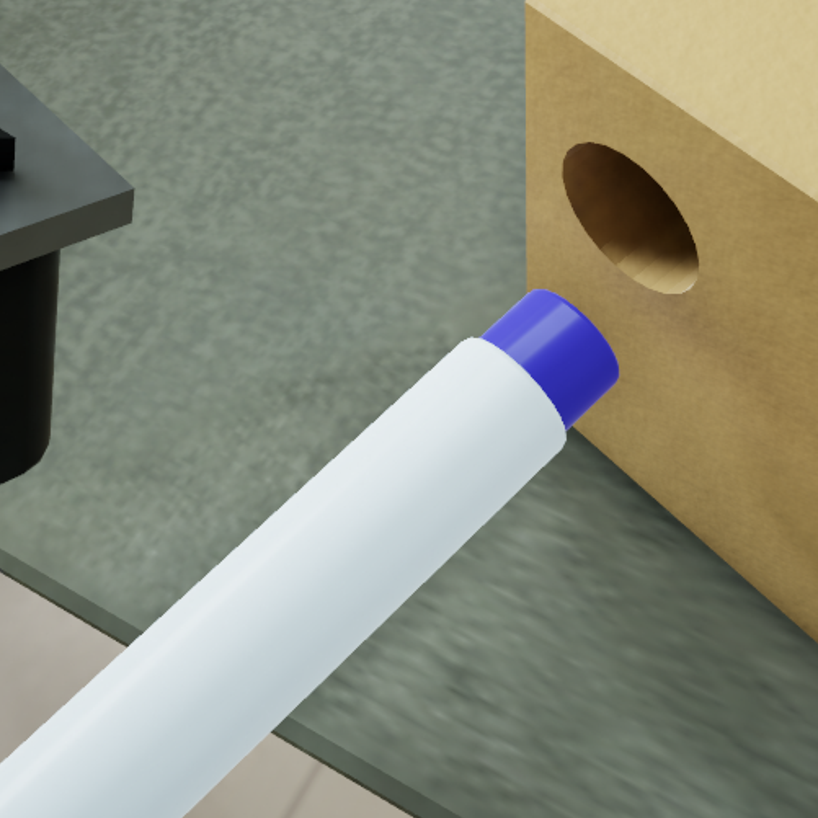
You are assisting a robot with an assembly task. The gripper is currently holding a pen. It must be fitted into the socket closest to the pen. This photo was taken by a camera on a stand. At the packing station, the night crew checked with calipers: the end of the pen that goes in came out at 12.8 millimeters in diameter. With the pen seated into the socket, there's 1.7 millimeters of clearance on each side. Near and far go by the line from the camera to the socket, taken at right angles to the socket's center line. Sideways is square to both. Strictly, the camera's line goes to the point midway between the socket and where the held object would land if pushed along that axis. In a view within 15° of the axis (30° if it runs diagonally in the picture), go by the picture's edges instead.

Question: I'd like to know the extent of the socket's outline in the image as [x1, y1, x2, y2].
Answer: [562, 141, 699, 293]

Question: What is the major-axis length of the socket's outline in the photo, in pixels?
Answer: 185 px

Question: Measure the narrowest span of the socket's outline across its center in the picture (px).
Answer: 88 px

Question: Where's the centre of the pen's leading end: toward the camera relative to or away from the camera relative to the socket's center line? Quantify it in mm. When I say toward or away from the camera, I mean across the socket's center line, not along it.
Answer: Away, 7 mm

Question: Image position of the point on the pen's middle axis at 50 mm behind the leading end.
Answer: (157,727)

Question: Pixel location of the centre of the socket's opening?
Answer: (628,218)

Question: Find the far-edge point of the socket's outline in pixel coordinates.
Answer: (596,246)

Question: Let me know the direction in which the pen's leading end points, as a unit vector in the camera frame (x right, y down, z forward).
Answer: [0.74, -0.60, 0.30]

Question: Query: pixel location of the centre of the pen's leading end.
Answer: (576,333)

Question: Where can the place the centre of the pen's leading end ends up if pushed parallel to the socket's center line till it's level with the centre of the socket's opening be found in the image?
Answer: (635,285)

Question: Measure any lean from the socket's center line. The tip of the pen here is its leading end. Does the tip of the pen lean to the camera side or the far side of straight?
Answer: It leans to the camera side, by 5°.

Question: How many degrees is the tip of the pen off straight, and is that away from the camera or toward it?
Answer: 5°, toward the camera

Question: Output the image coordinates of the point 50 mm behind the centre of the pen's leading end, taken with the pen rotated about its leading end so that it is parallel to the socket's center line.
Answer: (134,692)

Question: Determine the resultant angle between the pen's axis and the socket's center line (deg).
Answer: 6 deg
